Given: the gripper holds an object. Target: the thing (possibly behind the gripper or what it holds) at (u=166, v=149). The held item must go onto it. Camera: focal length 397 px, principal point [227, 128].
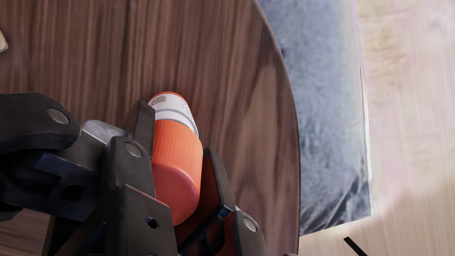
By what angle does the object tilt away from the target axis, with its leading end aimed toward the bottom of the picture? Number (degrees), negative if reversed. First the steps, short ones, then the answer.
Leading end at [165, 151]
20 mm back along its center line: [158, 187]
If it were straight, that would be at [165, 166]
The difference has a component of 21.5 px toward the bottom of the picture
At about 3.06 px/mm, that's 21.5 / 3.06 = 7.0 mm
Its rear end leans asin(7.0 / 20) = 20° that way, so its leading end points toward the top of the picture
=> -20
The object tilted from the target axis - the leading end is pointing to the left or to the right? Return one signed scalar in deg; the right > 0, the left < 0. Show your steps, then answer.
Leading end at [165, 151]
20 mm back along its center line: [158, 187]
If it were straight, that would be at [165, 166]
The difference has a component of 7.5 px to the left
At about 3.22 px/mm, that's 7.5 / 3.22 = 2.3 mm
Its rear end leans asin(2.3 / 20) = 7° that way, so its leading end points to the right
=> 7
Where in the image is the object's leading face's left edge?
[128, 150]
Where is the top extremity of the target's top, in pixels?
[165, 118]
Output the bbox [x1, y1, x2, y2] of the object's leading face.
[128, 119, 202, 180]
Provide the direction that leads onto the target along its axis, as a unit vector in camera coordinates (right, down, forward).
[-0.14, -0.18, 0.97]
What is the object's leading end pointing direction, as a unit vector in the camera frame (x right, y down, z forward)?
[-0.02, -0.51, 0.86]
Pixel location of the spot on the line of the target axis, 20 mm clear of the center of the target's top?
[166, 163]
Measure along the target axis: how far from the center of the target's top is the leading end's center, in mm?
Hard to tell when looking along the axis: roughly 1 to 17 mm. A side view would help.
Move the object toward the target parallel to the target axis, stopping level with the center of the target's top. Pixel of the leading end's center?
[165, 148]
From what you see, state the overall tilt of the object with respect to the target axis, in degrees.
22°
